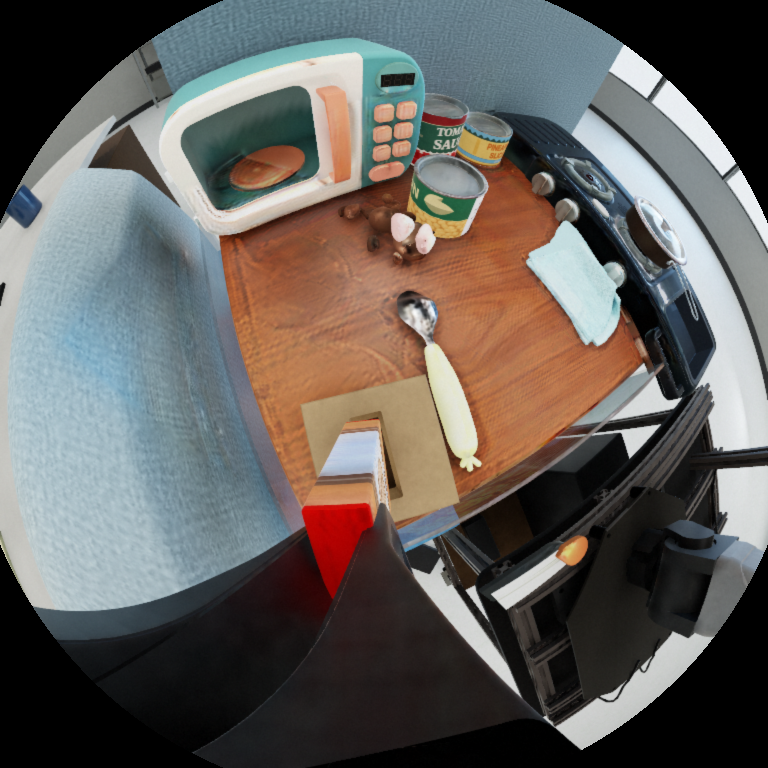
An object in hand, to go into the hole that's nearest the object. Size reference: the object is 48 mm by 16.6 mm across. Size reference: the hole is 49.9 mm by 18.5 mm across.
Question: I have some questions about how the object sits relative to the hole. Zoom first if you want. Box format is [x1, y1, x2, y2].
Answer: [240, 370, 480, 610]
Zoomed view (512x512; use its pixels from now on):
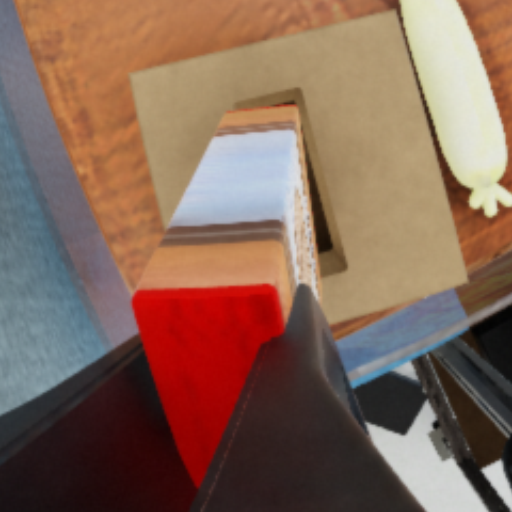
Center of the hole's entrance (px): (290, 188)
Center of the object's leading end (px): (275, 204)
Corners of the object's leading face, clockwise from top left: (224, 110), (298, 102), (322, 286), (255, 292)
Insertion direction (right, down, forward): [-0.06, 0.21, 0.98]
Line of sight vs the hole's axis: 3 deg
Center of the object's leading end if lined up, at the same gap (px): (292, 191)
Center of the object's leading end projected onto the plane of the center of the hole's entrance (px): (274, 200)
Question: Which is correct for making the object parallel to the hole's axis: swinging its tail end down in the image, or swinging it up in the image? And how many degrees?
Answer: Up, 21 deg
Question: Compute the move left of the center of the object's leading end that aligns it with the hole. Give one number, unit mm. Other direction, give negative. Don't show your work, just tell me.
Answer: -3.9
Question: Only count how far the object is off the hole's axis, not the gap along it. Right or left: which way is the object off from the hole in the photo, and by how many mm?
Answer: Left, 3.9 mm
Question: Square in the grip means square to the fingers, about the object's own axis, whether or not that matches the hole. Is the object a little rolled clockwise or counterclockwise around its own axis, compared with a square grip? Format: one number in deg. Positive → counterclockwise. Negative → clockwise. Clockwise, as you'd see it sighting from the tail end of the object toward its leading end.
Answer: -9
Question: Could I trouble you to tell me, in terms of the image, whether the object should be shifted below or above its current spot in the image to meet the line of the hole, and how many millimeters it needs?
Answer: Above, 3.2 mm
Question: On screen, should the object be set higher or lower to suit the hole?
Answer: higher
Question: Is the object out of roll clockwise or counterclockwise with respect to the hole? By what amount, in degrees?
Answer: Clockwise, 7 deg
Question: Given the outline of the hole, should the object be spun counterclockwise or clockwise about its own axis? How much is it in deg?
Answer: Counterclockwise, 7 deg
